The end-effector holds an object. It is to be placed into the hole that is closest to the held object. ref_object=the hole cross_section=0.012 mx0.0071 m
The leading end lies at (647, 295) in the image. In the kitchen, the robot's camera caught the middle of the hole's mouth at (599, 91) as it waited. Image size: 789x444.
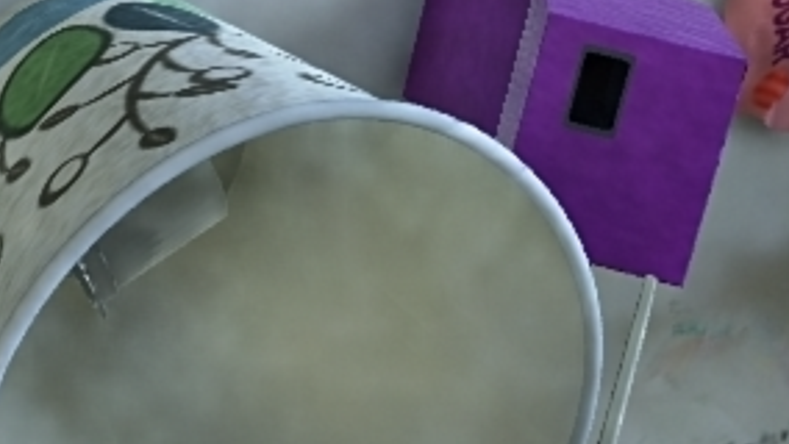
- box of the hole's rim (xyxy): [567, 50, 630, 131]
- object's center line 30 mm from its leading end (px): (615, 414)
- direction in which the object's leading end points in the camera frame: [0.33, -0.14, 0.93]
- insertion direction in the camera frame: [0.14, -0.17, 0.98]
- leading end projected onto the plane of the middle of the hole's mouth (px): (594, 100)
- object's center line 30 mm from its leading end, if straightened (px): (683, 429)
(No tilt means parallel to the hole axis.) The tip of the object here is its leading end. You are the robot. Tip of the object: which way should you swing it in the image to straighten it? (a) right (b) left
b
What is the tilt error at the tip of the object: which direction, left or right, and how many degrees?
Right, 10°
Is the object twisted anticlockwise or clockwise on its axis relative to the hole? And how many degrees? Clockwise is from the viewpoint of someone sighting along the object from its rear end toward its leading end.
anticlockwise, 4°
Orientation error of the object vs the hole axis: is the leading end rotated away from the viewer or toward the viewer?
away
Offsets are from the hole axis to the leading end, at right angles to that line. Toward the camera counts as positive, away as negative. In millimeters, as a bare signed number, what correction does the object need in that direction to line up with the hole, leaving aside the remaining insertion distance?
1.2
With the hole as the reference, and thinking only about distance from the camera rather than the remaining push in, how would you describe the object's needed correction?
Closer to the camera
